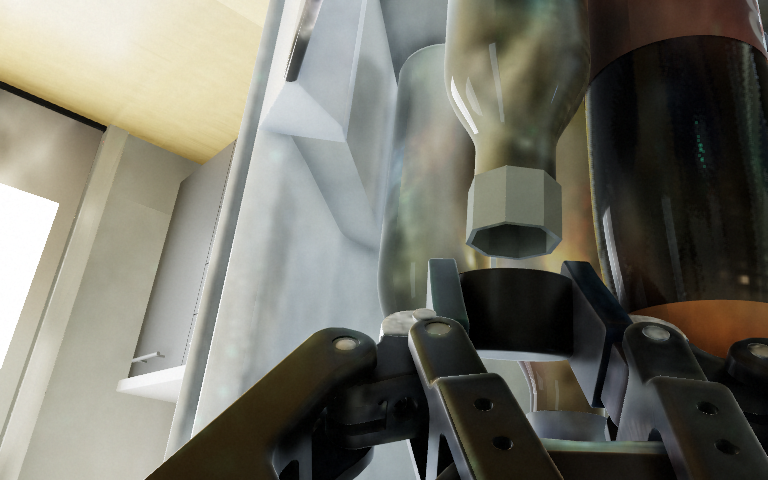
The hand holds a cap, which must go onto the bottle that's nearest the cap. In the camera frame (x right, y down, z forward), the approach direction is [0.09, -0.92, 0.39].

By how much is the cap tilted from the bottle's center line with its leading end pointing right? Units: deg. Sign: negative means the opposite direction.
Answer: 0

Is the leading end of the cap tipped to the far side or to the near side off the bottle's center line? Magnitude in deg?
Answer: near side, 9°

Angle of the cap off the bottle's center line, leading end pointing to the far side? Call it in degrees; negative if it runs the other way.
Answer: -9

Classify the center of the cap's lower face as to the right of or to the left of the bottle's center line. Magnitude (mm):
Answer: right, 0.2 mm

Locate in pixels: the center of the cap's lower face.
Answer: (512, 279)

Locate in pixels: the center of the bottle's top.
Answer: (512, 242)

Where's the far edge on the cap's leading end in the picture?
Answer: (512, 289)

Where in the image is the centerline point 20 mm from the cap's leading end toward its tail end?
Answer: (511, 356)

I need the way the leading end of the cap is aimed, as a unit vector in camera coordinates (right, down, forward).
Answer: [0.07, -0.97, 0.24]

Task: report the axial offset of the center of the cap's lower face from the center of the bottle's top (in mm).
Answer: 10.5 mm

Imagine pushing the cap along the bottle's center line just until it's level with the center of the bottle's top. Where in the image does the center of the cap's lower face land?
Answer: (513, 243)
